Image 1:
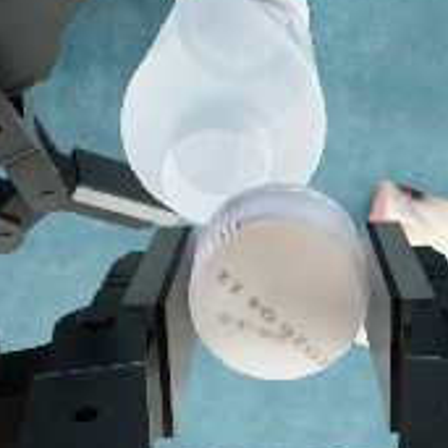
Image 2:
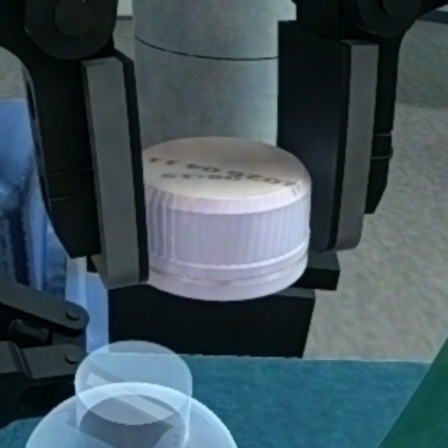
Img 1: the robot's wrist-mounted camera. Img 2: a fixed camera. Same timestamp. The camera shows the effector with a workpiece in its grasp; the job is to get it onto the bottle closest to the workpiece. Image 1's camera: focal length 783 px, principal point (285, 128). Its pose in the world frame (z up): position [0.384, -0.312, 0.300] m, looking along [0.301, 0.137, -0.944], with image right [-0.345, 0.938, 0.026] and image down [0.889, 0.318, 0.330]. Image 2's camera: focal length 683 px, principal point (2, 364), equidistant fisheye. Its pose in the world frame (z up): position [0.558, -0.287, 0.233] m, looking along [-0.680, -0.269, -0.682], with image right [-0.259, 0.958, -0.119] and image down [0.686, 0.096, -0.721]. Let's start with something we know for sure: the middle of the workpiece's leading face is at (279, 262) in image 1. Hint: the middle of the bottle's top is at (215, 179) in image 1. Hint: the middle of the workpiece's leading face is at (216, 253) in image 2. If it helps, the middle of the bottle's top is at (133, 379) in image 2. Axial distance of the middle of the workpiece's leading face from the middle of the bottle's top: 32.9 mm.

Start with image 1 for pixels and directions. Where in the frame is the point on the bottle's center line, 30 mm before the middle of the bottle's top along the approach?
(206, 238)

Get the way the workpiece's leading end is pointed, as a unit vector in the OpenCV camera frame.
[-0.01, -0.21, 0.98]

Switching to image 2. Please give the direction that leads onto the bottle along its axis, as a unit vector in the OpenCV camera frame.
[0.12, 0.72, 0.68]

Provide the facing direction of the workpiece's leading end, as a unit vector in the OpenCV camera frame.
[0.14, 0.80, 0.59]

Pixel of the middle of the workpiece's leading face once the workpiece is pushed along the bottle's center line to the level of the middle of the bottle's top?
(203, 382)

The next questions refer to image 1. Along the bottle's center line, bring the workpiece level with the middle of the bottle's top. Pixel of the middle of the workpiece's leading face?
(276, 194)

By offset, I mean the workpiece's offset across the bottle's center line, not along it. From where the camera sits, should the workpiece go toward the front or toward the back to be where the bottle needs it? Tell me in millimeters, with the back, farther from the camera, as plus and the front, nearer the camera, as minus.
-3.0 mm

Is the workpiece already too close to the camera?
No

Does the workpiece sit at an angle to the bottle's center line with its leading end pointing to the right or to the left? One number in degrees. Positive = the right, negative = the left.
1

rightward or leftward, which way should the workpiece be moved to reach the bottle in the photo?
leftward

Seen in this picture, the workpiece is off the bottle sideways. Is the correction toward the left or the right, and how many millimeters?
Toward the left, 14.5 mm

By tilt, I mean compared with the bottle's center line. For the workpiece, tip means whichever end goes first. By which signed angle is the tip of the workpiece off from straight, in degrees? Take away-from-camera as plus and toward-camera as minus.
+7°

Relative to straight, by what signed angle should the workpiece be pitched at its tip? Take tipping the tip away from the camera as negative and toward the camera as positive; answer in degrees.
+7°
